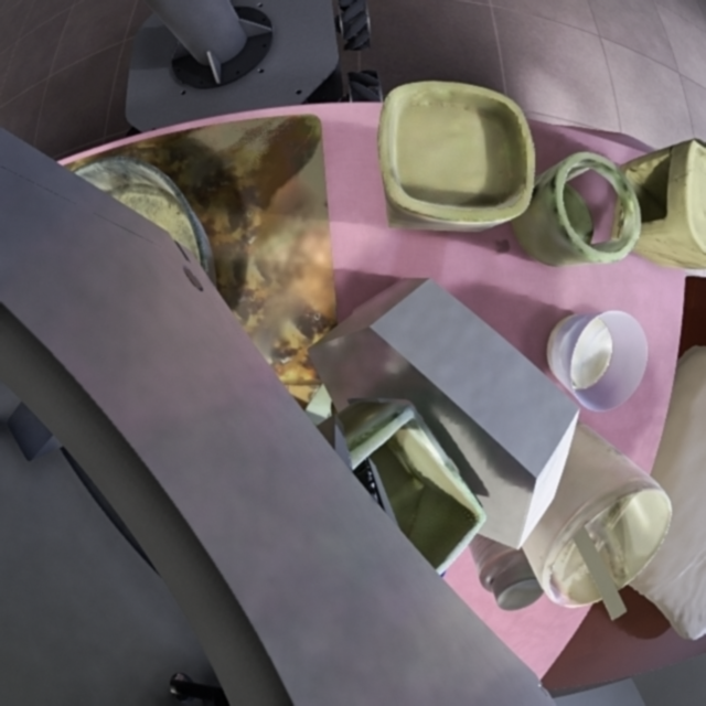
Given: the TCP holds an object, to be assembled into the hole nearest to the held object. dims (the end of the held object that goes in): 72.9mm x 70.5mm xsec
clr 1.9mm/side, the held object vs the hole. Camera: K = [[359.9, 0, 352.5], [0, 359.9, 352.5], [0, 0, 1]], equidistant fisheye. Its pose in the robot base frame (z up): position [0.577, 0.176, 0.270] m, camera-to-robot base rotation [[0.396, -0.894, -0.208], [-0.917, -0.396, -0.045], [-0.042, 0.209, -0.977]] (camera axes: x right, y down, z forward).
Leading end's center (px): (417, 455)
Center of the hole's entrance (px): (409, 451)
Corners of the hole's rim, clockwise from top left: (343, 396), (410, 399), (486, 511), (409, 483)
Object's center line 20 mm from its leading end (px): (387, 482)
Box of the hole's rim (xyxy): [343, 396, 486, 511]
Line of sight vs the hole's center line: 72°
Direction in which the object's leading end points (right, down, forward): [0.75, -0.57, 0.33]
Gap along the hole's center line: 6 mm
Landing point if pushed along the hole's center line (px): (424, 447)
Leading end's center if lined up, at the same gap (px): (402, 458)

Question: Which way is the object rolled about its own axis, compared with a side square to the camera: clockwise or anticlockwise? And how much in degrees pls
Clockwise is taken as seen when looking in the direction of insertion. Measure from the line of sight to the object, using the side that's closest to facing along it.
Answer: Clockwise, 27°

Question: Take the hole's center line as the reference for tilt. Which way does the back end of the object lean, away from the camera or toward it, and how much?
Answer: Away from the camera, 2 degrees.

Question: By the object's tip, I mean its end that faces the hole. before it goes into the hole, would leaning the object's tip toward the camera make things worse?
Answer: yes

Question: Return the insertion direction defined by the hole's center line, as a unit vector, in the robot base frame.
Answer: [0.73, -0.44, -0.52]

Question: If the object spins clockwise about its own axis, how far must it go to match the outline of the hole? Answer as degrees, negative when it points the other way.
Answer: 3

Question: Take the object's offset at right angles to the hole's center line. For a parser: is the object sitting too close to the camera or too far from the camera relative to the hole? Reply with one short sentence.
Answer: It is too close to the camera.

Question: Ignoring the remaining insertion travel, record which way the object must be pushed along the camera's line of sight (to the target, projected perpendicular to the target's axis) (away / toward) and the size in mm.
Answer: Away, 21 mm

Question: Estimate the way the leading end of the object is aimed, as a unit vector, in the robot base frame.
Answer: [0.74, -0.48, -0.47]

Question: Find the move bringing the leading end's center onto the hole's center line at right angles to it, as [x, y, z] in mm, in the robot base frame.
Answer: [-12.3, 0.0, -17.2]
